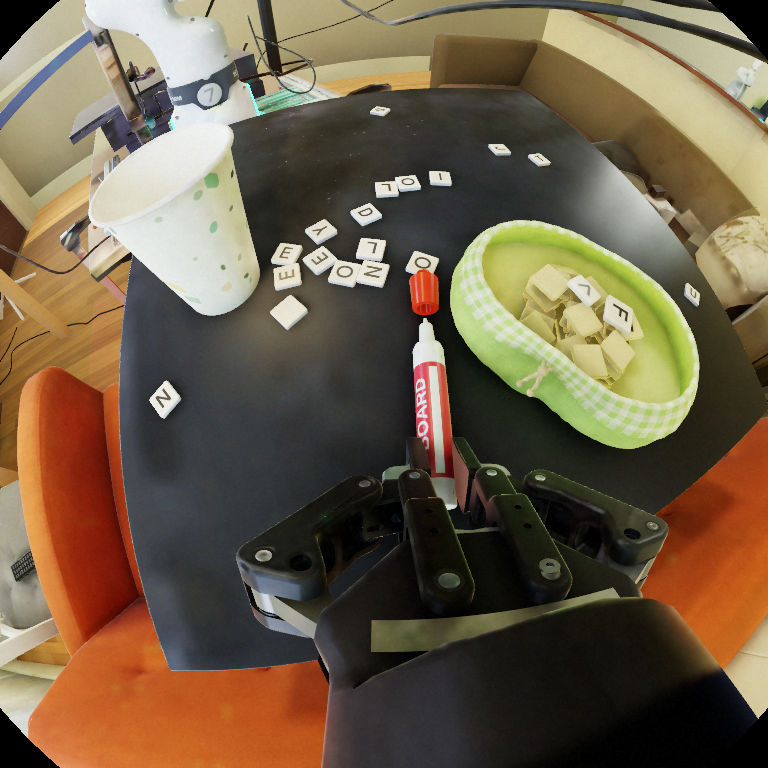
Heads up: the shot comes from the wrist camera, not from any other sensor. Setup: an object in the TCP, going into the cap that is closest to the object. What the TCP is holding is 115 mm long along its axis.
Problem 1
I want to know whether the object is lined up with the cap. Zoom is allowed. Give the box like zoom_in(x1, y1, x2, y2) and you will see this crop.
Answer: zoom_in(380, 270, 480, 370)
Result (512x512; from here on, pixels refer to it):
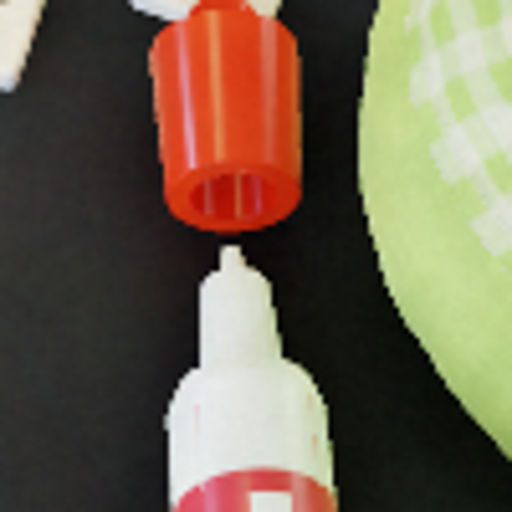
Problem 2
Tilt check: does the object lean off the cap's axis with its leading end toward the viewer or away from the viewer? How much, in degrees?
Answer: away, 10°
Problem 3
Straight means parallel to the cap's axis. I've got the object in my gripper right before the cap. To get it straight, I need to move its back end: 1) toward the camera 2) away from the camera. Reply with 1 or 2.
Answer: 2
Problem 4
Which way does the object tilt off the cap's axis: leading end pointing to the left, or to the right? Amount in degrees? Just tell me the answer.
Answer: left, 2°
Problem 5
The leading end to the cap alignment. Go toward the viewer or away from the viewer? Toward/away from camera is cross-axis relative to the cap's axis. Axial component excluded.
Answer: toward
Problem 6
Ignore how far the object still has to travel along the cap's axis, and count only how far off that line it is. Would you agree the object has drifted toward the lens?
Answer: No
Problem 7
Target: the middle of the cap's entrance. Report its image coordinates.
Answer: [233, 197]
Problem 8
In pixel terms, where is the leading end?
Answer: [231, 249]
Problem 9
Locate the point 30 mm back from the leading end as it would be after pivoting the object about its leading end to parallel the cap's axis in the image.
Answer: [243, 473]
